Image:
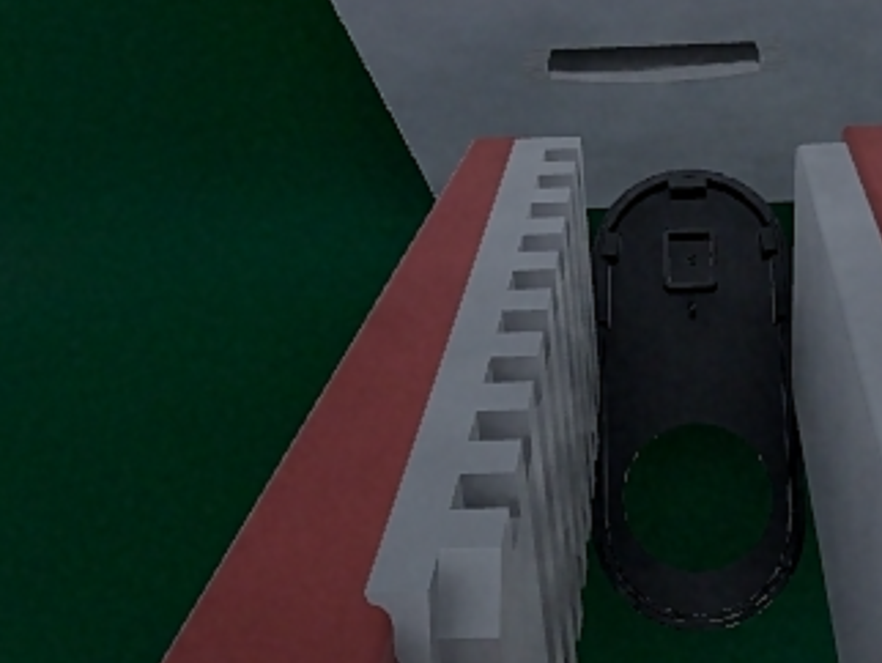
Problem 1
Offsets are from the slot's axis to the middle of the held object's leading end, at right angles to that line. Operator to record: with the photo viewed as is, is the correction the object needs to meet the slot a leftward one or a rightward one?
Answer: Leftward
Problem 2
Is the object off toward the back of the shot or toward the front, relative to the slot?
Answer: Toward the back
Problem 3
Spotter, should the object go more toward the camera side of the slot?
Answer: Yes
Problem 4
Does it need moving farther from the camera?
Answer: No.
